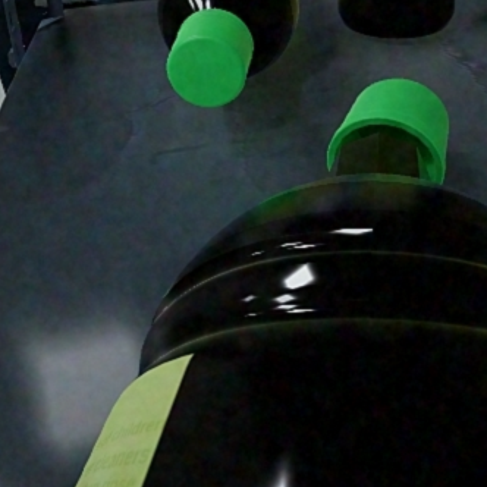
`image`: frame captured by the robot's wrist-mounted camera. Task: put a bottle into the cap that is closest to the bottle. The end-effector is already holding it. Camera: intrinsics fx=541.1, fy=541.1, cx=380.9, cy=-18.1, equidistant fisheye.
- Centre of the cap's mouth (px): (384, 168)
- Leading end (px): (378, 177)
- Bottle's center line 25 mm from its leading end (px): (376, 240)
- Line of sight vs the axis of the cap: 36.9 deg
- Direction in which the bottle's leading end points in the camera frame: [0.01, -0.20, 0.98]
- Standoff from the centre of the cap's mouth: 6.2 mm
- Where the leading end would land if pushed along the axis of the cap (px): (383, 163)
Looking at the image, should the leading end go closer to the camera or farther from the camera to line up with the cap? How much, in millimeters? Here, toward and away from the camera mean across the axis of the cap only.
1.5 mm farther
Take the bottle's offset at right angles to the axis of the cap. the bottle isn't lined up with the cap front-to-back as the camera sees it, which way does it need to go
back, away from the camera
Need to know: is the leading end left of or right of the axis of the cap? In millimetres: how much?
0.6 mm left
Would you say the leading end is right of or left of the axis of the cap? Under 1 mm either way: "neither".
neither
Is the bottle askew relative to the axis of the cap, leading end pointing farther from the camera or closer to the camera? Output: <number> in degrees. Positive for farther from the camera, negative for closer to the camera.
7.2
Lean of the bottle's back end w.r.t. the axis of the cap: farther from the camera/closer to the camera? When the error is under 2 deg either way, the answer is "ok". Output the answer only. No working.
Closer
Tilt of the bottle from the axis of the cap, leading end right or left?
Left
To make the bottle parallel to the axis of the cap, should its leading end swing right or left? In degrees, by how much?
9.1 deg right
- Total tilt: 11.6 deg
